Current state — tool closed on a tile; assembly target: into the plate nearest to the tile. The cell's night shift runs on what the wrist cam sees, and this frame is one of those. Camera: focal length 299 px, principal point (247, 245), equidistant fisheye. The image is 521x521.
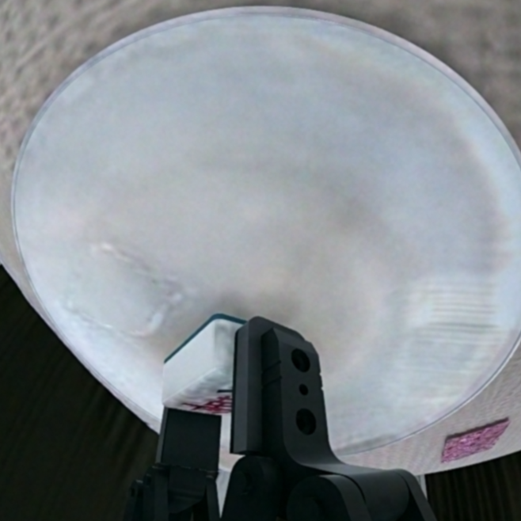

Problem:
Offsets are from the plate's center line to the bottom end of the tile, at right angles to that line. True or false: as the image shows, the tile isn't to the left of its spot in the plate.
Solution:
False
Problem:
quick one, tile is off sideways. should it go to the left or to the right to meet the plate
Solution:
to the right
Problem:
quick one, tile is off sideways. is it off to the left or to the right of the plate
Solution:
to the left
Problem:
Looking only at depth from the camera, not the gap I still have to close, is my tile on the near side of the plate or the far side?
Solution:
It's on the far side.
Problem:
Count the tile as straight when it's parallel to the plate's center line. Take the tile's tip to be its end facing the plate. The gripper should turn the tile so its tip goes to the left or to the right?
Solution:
So the tip goes to the right.
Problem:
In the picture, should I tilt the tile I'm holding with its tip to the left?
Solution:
No
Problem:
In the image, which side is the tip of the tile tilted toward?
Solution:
Left
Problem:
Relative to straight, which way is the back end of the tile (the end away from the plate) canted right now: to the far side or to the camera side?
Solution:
Far side
